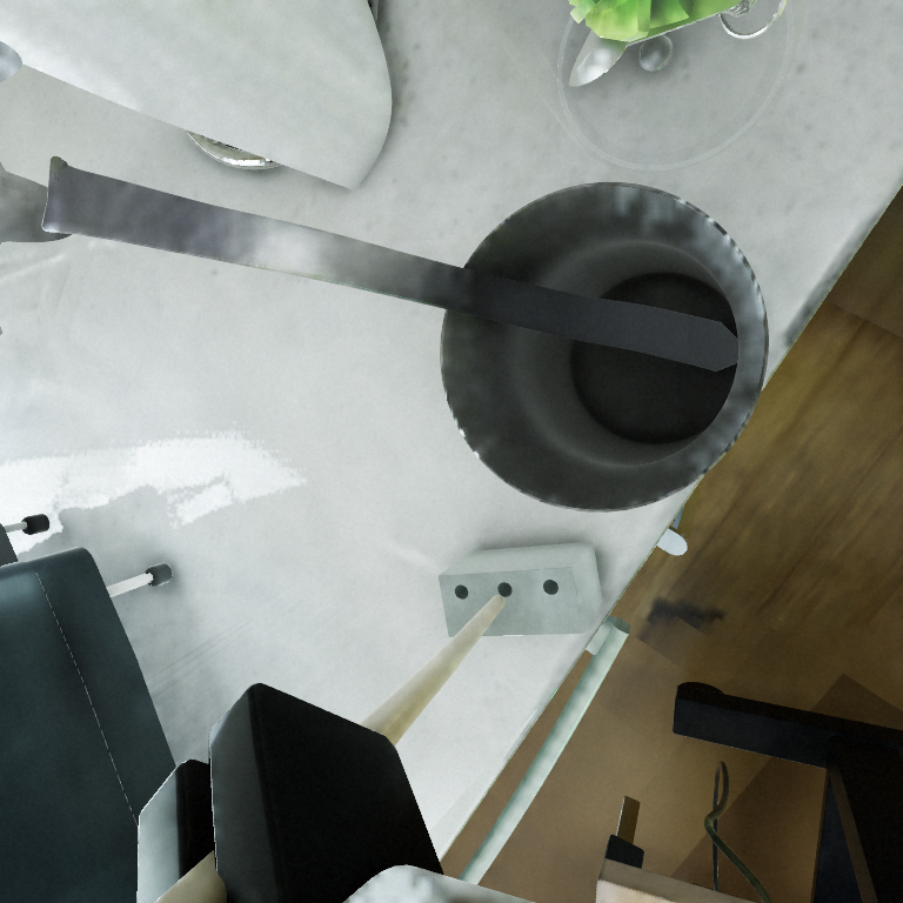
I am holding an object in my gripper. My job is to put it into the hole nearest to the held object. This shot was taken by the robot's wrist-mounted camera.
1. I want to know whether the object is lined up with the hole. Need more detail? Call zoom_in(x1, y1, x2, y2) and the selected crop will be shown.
zoom_in(420, 540, 540, 660)
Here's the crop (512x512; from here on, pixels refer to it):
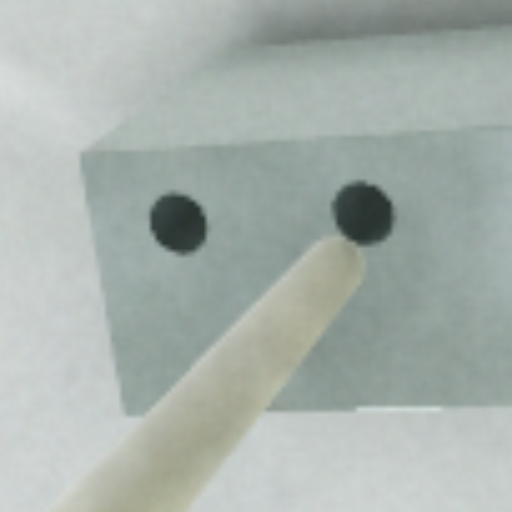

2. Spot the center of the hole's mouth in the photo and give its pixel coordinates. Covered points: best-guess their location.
x=363, y=213

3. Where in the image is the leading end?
x=337, y=264

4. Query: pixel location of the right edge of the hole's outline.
x=394, y=217

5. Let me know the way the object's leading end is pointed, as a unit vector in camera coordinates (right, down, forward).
[0.17, 0.11, 0.98]

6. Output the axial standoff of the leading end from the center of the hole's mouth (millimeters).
20.3

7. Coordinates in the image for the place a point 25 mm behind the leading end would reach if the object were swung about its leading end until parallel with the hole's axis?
x=249, y=352

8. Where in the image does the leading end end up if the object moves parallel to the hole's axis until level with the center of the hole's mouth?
x=398, y=202

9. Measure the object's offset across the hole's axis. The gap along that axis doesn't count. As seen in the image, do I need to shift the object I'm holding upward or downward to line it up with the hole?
downward

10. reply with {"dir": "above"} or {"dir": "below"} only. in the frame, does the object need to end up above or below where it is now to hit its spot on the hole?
{"dir": "below"}

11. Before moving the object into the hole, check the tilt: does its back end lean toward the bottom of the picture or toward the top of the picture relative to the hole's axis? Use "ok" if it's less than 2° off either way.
up
